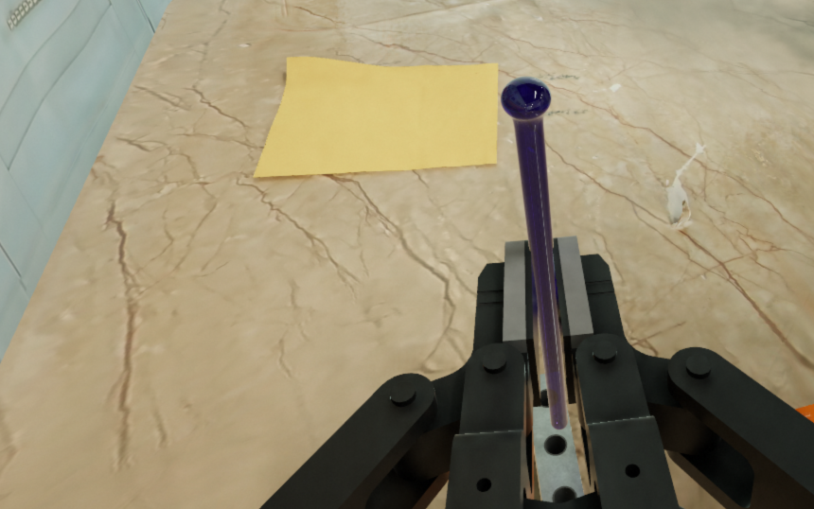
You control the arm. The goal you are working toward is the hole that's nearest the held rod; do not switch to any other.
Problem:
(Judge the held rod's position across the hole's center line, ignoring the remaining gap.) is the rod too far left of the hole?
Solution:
no
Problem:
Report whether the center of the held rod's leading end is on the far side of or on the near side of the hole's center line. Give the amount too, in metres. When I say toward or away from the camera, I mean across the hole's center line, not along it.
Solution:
0.0002 m to the far side
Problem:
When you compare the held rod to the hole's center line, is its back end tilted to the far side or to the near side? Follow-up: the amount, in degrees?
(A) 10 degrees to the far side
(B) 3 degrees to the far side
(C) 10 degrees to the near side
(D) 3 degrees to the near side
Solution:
C
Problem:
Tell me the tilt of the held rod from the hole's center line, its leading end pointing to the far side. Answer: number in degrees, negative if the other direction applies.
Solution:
10
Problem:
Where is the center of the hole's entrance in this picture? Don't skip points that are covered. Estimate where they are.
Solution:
(555, 444)
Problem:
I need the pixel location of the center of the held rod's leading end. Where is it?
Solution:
(559, 423)
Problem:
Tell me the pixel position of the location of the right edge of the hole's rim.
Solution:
(565, 443)
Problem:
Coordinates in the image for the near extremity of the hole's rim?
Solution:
(556, 454)
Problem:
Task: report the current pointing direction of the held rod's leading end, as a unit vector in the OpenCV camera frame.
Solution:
[0.05, 0.68, 0.73]
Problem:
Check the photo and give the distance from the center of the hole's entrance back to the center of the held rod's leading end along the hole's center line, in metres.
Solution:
0.0131
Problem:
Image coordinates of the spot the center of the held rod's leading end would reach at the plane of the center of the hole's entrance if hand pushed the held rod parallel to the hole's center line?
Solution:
(561, 443)
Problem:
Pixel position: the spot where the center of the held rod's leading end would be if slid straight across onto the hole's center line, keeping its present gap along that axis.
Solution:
(553, 425)
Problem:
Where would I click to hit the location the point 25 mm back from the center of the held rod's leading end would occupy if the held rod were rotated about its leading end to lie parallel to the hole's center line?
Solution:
(556, 382)
